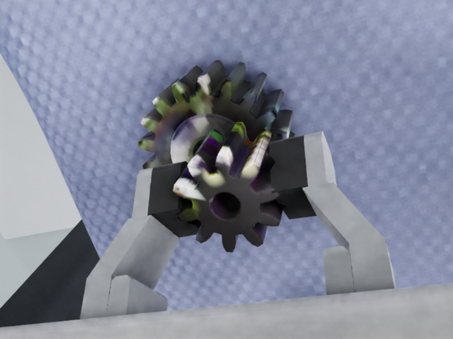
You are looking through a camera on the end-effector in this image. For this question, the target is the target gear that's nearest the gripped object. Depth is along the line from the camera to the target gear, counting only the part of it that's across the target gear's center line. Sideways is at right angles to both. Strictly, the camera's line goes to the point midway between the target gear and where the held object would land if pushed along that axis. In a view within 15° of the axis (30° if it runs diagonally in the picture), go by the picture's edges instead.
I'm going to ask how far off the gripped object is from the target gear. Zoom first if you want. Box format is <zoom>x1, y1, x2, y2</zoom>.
<zoom>100, 20, 370, 290</zoom>
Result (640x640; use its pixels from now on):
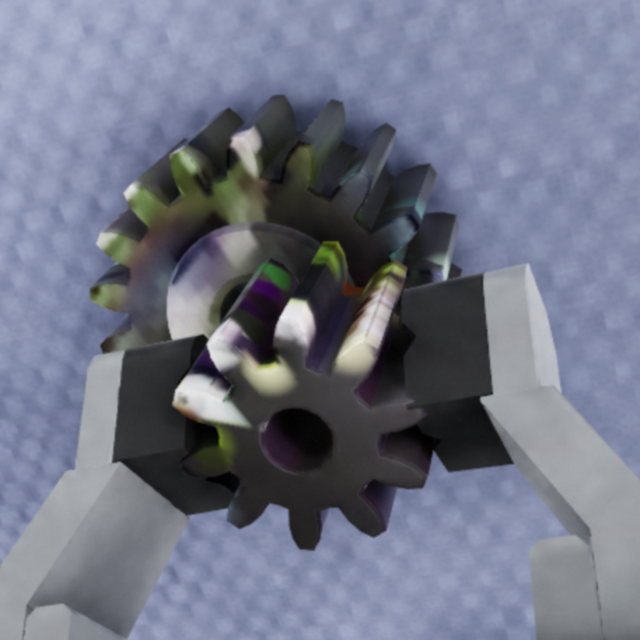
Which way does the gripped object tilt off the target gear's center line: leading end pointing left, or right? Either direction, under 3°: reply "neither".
neither
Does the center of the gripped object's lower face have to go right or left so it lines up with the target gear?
Left
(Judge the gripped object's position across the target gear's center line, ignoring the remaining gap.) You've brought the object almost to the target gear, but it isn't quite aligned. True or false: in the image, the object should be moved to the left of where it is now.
True
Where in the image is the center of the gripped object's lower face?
(337, 347)
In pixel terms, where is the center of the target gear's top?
(260, 323)
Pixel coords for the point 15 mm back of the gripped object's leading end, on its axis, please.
(315, 400)
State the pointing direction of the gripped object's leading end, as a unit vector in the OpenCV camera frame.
[0.21, -0.42, 0.88]
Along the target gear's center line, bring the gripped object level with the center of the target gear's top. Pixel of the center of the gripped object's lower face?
(341, 339)
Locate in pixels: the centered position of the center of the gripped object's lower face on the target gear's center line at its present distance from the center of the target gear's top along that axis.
(256, 330)
